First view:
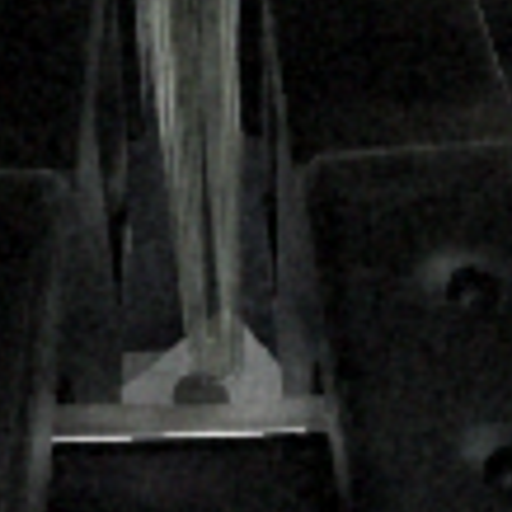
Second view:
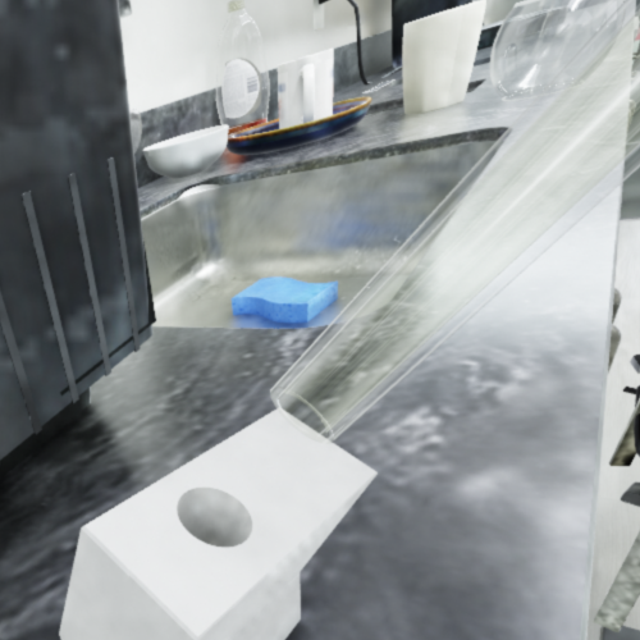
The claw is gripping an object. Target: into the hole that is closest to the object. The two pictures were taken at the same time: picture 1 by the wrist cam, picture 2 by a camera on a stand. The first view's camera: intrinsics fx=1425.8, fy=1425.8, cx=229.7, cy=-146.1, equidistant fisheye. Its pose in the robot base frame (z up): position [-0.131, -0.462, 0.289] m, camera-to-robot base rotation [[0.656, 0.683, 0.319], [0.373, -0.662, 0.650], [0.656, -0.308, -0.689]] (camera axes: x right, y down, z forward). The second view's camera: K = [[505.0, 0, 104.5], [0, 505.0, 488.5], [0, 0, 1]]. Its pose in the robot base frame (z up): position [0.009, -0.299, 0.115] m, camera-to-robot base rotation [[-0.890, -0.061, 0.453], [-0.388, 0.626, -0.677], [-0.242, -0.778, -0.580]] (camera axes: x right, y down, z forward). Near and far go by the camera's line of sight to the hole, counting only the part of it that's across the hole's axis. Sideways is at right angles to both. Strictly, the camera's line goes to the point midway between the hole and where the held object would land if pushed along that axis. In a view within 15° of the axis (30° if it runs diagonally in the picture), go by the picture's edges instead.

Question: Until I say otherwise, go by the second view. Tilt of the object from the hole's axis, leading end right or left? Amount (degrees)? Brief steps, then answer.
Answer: Leading end at (301, 415)
30 mm back along its center line: (537, 180)
If it were straight, that would be at (456, 141)
The difference has a component of 98.9 px right
At about 12.31 px/mm, that's 98.9 / 12.31 = 8.0 mm
Its rear end leans asin(8.0 / 30) = 15° that way, so its leading end points left
Final answer: left, 15°

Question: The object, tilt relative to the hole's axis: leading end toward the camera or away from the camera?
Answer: toward
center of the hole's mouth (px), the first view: (200, 400)
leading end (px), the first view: (216, 363)
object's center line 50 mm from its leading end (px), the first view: (211, 280)
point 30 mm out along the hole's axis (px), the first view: (248, 361)
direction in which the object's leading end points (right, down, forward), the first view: [0.01, 0.59, 0.81]
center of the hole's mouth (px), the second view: (214, 515)
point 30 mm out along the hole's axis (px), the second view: (295, 354)
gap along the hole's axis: 22.5 mm
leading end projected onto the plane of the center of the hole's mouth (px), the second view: (239, 524)
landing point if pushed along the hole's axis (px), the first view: (183, 392)

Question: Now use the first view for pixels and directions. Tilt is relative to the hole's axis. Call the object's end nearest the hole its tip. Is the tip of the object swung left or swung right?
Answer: It's swung right.

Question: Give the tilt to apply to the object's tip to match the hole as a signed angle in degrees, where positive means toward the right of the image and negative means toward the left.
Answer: -19°

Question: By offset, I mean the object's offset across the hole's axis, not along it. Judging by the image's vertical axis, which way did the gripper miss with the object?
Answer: Up
